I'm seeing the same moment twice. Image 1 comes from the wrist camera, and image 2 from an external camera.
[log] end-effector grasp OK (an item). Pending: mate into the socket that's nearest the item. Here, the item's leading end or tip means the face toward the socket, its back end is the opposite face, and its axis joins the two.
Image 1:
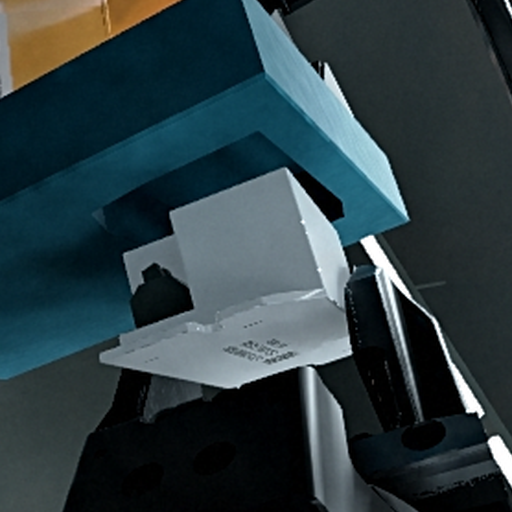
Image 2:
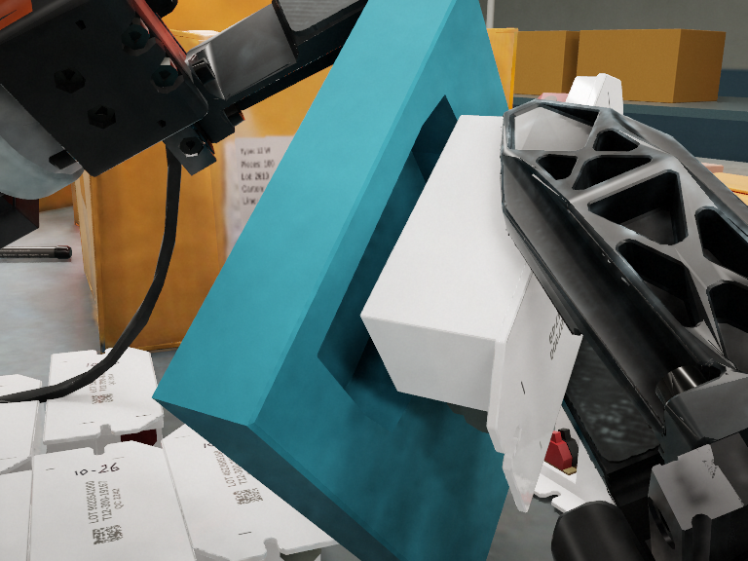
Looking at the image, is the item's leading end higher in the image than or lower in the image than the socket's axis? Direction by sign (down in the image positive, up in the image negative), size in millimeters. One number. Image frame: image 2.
-3.5

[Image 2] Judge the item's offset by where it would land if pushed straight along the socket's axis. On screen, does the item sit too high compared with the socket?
Yes

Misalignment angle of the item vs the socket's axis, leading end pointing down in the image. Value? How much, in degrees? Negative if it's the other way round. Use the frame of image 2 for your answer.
1

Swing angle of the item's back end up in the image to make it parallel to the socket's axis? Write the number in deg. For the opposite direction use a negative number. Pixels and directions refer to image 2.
-1

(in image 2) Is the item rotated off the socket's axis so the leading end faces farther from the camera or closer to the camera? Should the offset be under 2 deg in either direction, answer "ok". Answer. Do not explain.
ok

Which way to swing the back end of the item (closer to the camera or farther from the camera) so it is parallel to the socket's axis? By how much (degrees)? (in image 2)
0 deg

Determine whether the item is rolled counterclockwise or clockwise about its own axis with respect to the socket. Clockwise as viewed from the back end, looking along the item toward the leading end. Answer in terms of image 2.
clockwise

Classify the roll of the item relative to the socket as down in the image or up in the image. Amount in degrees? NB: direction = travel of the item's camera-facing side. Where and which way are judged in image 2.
up, 6 deg

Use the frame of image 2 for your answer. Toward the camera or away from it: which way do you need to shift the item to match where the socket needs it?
Toward

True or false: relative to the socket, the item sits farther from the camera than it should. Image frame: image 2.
True
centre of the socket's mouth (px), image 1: (231, 215)
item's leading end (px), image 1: (236, 241)
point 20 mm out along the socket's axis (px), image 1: (256, 302)
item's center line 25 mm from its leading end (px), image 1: (268, 348)
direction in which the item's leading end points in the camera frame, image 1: [-0.26, -0.92, 0.30]
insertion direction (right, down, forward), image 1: [-0.25, -0.91, 0.32]
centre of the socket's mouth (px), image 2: (419, 264)
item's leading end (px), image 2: (448, 251)
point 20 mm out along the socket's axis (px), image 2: (514, 279)
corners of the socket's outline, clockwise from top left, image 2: (445, 74), (489, 201), (393, 448), (316, 356)
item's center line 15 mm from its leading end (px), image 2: (519, 259)
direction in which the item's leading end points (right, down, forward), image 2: [-0.87, -0.13, 0.47]
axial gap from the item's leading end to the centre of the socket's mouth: 3.8 mm
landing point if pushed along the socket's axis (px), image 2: (431, 248)
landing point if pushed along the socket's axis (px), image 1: (231, 225)

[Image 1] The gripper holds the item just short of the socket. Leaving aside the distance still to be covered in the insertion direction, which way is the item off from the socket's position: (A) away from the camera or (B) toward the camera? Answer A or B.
A

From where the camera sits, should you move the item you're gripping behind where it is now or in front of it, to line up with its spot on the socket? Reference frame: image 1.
In front
